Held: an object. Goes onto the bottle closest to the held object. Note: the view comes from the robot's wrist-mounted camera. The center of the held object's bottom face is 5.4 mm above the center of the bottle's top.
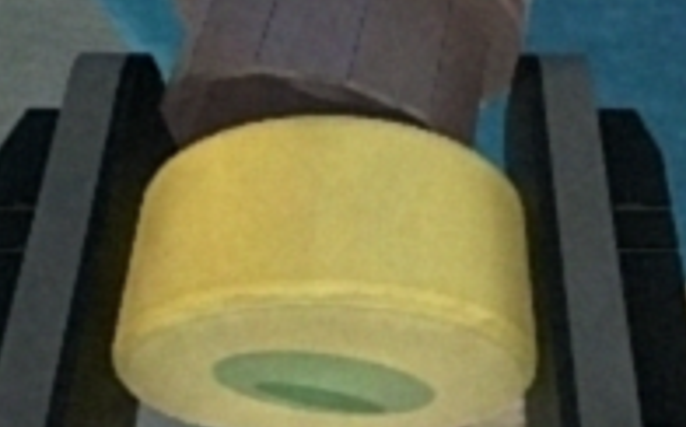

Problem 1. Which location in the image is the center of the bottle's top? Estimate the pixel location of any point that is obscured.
(315, 149)

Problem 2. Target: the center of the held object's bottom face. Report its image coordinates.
(336, 214)

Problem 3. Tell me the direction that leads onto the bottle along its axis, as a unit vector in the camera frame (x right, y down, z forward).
[0.17, -0.81, 0.56]

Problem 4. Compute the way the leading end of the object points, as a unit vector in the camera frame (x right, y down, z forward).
[-0.01, -0.76, 0.65]

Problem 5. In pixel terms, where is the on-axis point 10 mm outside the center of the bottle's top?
(292, 238)

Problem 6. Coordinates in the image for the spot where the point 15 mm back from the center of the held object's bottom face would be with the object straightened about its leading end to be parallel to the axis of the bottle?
(302, 357)

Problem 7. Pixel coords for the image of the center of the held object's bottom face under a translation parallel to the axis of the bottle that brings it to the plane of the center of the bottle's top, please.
(346, 168)

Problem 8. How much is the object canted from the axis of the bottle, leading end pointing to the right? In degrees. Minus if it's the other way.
-9

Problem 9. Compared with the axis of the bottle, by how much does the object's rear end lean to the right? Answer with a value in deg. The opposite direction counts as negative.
+9

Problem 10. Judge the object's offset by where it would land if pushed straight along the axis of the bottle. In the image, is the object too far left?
No

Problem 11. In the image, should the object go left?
Yes

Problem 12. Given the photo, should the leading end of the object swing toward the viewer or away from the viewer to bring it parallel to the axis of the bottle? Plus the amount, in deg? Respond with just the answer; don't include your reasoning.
Toward, 8°

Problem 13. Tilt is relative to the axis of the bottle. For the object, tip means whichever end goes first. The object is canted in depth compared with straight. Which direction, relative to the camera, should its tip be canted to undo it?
Toward the camera

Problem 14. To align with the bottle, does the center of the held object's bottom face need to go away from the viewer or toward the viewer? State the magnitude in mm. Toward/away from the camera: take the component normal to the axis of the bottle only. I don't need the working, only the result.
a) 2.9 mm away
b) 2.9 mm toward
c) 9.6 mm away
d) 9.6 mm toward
b

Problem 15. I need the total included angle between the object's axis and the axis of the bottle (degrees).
12°
